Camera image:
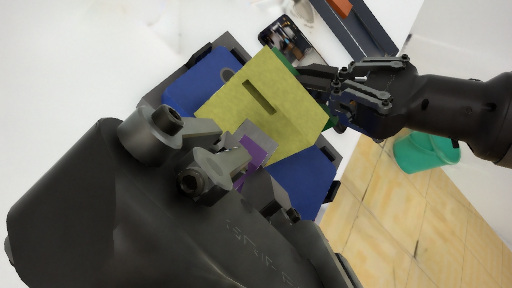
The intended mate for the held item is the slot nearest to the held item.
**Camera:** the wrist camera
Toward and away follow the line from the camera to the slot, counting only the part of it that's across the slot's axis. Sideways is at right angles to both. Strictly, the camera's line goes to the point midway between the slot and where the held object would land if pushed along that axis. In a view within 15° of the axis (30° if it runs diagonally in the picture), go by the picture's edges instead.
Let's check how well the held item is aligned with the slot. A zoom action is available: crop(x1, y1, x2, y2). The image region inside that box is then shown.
crop(220, 50, 350, 180)
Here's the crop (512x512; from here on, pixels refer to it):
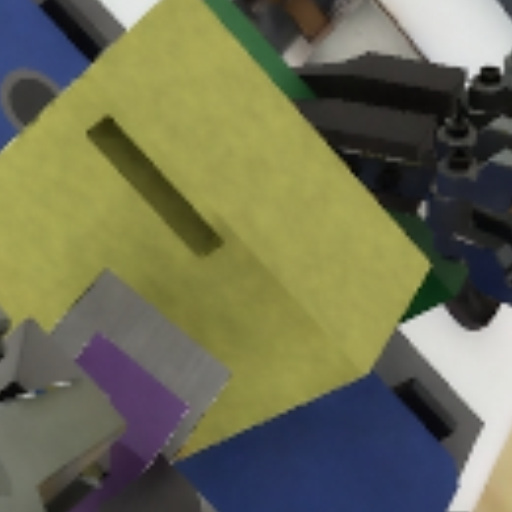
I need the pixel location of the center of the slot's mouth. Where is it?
[155, 188]
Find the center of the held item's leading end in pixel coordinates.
[163, 327]
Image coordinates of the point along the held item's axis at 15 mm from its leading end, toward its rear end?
[120, 383]
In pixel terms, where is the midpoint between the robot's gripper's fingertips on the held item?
[91, 411]
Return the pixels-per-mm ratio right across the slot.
6.1
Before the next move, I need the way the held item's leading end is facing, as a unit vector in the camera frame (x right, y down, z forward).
[0.47, -0.61, 0.64]
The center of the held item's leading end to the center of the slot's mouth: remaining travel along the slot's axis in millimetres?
14 mm
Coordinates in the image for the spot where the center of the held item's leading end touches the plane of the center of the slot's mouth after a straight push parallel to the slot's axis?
[200, 278]
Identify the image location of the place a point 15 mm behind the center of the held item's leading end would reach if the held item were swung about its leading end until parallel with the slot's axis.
[118, 384]
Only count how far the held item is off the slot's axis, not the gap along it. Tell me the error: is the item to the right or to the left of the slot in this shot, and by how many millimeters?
To the right, 16 millimeters
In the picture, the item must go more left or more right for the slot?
More left
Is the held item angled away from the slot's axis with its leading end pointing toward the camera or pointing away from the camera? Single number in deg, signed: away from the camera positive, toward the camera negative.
2
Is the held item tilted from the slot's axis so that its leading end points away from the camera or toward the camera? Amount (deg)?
away, 2 degrees
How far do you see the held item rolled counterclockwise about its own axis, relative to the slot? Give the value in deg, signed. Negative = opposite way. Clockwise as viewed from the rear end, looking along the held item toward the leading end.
11
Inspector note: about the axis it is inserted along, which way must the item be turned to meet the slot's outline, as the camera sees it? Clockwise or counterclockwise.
clockwise
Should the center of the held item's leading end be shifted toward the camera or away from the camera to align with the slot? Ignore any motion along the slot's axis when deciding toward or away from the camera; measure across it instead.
toward
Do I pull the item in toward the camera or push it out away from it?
Pull it in toward the camera, 10 mm.
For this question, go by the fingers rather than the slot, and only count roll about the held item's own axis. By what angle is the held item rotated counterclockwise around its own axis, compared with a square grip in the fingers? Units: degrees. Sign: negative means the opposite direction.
12
